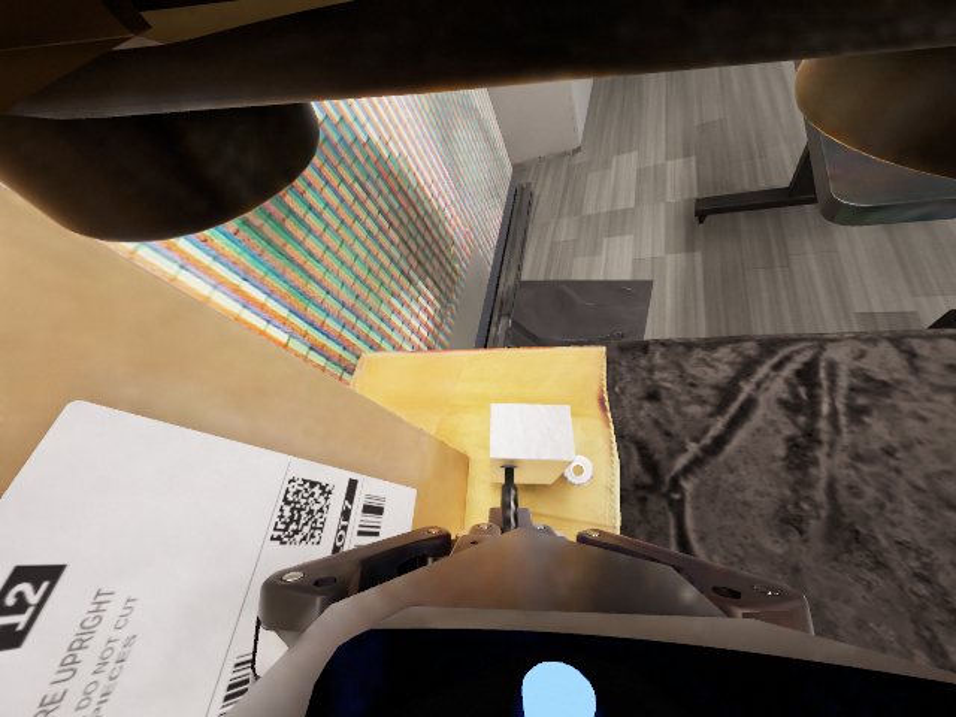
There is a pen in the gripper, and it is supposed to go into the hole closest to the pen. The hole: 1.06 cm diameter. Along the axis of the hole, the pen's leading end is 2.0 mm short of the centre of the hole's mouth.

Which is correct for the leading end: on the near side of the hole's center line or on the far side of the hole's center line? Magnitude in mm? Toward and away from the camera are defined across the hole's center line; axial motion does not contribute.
Hard to tell from this view: probably between 4.0 mm to the near side and 14.0 mm to the far side. I'd look again from closer, or from another side.

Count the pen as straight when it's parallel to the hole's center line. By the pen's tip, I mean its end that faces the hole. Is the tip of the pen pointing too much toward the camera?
No

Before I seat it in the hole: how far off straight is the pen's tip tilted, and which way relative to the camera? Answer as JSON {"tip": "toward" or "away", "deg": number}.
{"tip": "away", "deg": 27}
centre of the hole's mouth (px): [509, 466]
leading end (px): [509, 470]
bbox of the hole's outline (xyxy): [500, 464, 517, 468]
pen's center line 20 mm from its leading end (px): [509, 499]
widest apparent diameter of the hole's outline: 17 px
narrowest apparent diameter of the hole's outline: 4 px
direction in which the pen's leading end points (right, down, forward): [0.07, -0.54, 0.84]
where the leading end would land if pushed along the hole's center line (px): [509, 466]
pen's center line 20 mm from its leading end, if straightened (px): [509, 505]
